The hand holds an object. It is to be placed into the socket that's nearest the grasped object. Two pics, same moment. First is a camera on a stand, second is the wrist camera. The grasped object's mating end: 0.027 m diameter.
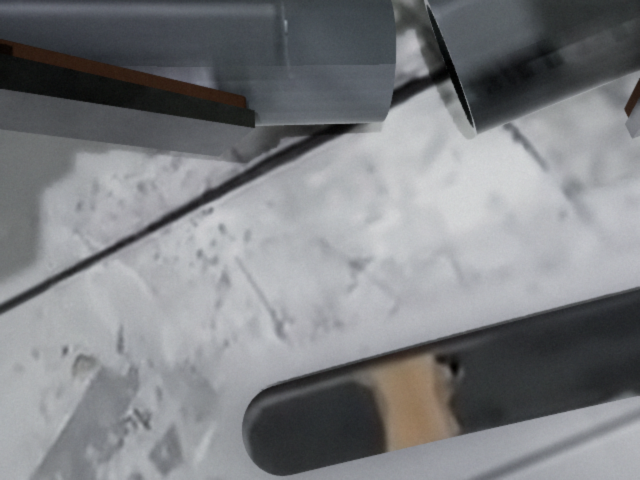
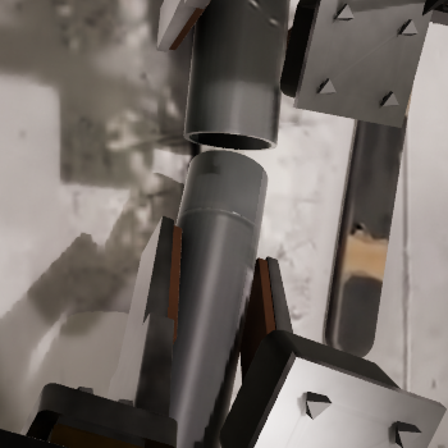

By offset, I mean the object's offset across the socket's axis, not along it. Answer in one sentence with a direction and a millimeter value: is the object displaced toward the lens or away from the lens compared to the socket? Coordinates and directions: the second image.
It is displaced 11 mm toward the lens.
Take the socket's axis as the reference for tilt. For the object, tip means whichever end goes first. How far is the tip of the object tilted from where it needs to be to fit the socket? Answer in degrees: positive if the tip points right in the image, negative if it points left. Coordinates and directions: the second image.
+6°
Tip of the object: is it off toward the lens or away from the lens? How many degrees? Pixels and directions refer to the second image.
Away from the lens, 27°
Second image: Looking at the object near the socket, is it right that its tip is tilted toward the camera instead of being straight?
No
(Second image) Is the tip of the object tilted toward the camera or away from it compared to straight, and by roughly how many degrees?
Away from the camera, 27°
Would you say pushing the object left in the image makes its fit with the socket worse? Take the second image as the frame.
No
